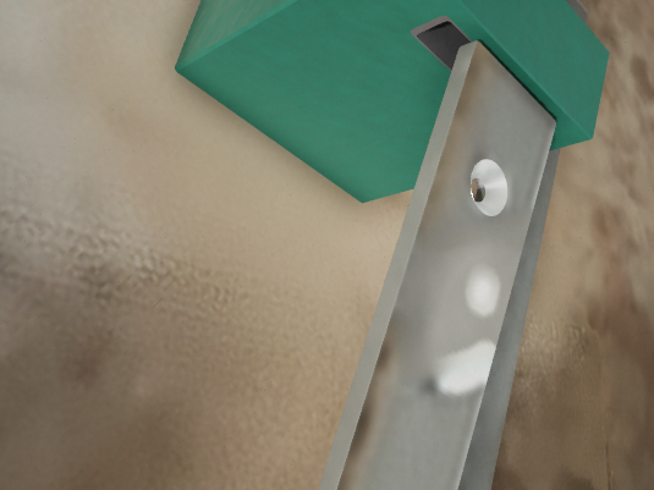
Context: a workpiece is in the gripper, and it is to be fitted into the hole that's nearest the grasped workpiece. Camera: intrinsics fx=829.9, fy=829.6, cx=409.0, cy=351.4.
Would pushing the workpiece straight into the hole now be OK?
No. Tilt the workpiece's tail end 3° right, pivoting on its leading end. Shift the workpiece 5.2 mm left and 1.9 mm away from the camera. Then slide it straight in.

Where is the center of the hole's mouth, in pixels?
x=481, y=76

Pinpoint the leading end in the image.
x=510, y=85

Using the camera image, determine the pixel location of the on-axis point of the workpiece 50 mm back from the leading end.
x=432, y=350

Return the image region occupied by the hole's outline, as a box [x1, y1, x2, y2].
[414, 19, 543, 125]

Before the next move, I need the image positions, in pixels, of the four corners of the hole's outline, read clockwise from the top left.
x=414, y=35, x=448, y=19, x=543, y=114, x=510, y=125

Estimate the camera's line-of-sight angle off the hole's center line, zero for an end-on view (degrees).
53°

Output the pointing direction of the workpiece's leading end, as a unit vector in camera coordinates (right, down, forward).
[0.28, -0.92, 0.28]

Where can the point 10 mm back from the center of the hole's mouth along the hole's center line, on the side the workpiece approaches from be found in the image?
x=469, y=124

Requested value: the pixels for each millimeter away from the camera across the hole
3.6

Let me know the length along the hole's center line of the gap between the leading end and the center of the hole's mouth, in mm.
1.7 mm

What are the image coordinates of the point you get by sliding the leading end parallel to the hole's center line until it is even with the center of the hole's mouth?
x=512, y=76
